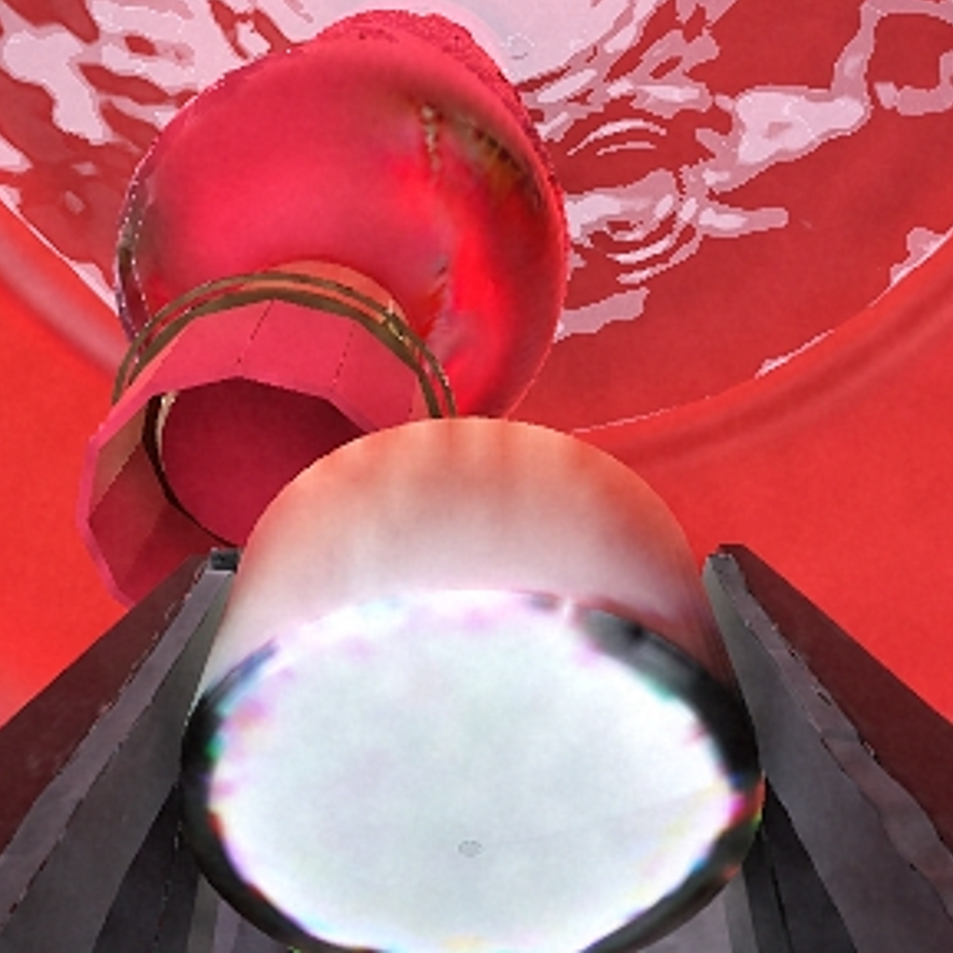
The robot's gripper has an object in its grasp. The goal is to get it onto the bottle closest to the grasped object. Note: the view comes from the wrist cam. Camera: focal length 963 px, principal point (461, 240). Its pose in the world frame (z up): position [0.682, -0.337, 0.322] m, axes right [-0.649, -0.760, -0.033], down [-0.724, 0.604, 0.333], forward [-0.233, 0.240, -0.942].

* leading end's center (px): (467, 605)
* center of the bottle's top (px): (251, 526)
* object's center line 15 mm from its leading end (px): (467, 736)
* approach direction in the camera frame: [0.03, -0.33, 0.94]
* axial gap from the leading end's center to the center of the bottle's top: 12.5 mm
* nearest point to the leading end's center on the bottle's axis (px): (221, 602)
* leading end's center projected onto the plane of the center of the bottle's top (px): (470, 528)
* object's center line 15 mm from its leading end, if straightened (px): (462, 726)
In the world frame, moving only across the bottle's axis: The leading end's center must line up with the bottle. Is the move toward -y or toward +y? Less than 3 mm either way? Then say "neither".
+y
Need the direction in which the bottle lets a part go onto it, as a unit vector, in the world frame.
[0.00, 0.00, -1.00]
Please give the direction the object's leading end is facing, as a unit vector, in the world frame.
[0.08, -0.03, -1.00]
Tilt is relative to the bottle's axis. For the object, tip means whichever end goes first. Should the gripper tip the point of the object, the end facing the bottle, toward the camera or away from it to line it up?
Away from it
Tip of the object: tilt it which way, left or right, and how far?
3° to the right
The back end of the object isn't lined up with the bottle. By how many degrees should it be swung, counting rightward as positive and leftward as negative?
-3°
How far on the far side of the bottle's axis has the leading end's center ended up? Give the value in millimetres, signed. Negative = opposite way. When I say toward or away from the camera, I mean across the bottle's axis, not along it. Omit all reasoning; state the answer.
-5.6
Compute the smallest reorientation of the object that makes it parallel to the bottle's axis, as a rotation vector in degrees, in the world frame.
[2, 4, 0]
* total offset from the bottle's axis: 24.8 mm
